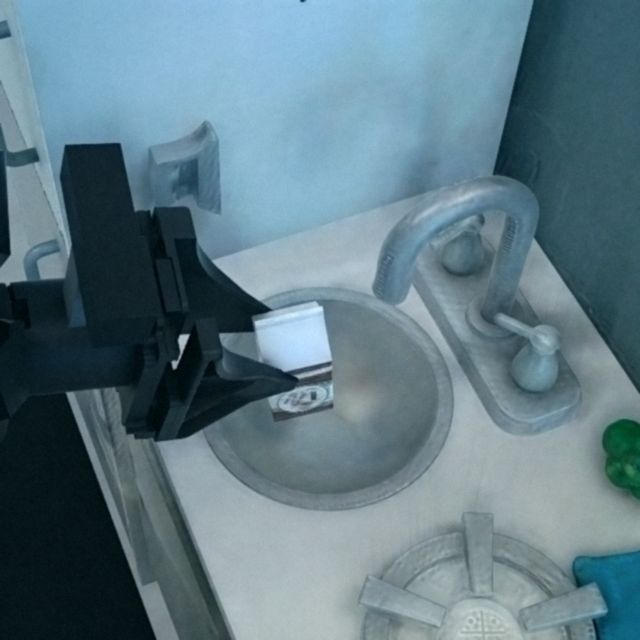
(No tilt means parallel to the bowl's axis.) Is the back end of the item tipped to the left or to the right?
left
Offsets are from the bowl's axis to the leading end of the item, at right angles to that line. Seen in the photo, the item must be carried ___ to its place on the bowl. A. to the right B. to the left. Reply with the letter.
A
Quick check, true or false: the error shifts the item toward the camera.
True
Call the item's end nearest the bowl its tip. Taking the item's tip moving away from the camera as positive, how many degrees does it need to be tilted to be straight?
-9°
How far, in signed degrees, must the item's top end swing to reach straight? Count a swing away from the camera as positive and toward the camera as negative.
+9°
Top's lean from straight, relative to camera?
9° toward the camera.
